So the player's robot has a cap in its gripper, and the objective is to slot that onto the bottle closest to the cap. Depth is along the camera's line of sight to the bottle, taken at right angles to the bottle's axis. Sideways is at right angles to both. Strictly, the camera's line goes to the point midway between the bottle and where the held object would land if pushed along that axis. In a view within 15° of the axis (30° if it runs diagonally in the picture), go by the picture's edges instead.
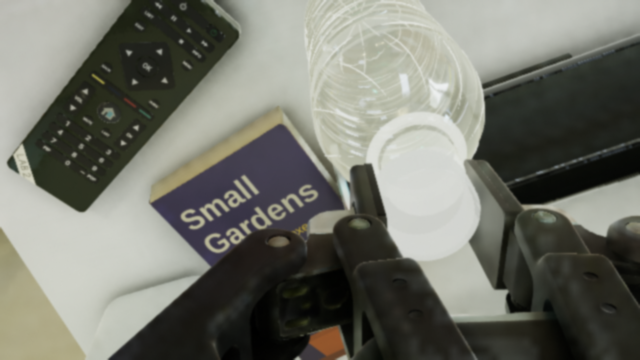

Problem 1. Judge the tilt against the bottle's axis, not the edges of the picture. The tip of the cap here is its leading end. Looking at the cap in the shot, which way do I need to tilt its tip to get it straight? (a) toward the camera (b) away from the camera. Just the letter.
a

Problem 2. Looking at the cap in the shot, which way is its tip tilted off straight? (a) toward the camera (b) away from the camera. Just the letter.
b

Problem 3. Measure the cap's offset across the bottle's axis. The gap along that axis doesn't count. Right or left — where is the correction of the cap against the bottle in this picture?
Right

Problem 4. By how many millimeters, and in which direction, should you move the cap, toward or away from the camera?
1.0 mm toward the camera
